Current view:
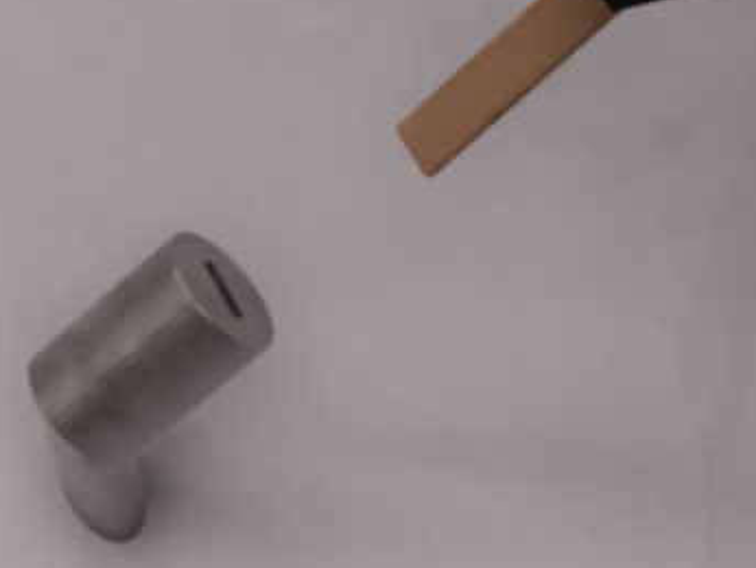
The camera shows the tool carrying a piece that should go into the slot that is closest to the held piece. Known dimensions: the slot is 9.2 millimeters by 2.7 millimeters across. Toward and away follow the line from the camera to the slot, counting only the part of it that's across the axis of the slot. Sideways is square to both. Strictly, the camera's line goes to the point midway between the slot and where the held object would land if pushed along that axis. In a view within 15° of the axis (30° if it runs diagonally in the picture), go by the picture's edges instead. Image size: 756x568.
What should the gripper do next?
Tilt the piece's tail end 3 degrees farther from the camera, pivoting on its leading end. Turn it 2 degrees clockwise, as seen from its tail end. Shift the piece 2.2 mm up in the image and 4.4 mm closer to the camera. Then guide it straight in.

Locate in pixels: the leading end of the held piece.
(411, 154)

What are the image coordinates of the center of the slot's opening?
(223, 289)

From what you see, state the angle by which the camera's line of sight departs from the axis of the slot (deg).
68 degrees

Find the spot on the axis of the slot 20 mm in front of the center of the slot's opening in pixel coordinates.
(336, 194)

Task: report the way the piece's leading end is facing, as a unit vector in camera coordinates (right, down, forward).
[-0.65, 0.58, 0.48]

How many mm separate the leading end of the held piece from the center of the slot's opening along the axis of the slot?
29.5 mm

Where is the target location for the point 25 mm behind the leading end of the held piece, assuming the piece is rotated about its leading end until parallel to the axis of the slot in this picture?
(562, 27)

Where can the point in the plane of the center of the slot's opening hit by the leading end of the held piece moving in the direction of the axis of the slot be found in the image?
(244, 294)

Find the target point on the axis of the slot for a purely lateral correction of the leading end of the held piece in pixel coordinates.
(391, 147)
